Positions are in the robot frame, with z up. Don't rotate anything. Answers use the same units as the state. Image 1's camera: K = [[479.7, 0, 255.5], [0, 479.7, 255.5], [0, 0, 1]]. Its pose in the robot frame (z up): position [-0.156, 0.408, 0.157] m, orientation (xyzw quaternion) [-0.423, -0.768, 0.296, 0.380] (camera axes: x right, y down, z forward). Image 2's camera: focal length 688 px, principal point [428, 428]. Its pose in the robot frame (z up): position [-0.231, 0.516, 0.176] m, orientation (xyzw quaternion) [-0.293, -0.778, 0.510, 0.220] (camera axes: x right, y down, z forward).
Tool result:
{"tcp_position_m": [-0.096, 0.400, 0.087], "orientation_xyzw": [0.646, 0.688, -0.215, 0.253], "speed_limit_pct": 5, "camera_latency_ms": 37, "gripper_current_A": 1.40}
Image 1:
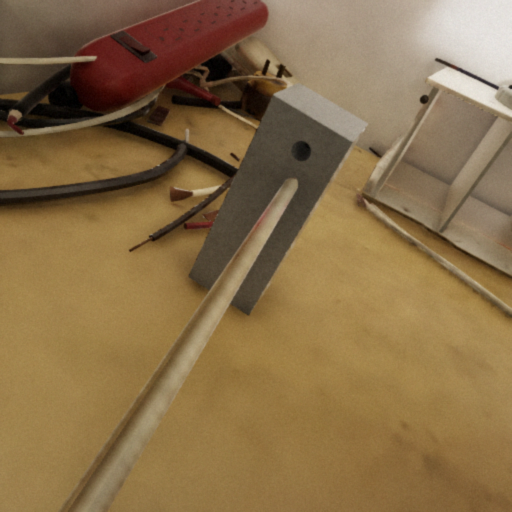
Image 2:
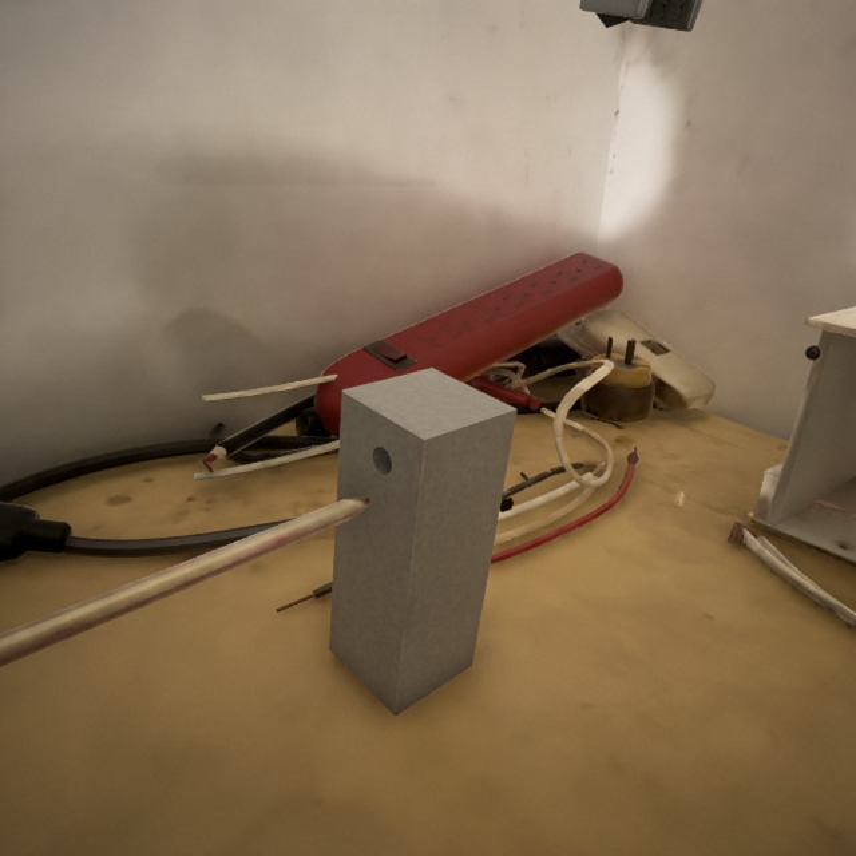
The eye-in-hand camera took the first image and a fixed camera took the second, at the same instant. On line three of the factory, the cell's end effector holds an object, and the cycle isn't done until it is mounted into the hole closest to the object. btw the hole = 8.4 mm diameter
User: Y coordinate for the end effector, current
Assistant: 0.400 m
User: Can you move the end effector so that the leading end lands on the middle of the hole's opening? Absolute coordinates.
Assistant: [-0.104, 0.397, 0.096]
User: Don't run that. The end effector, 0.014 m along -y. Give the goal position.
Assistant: [-0.096, 0.386, 0.087]
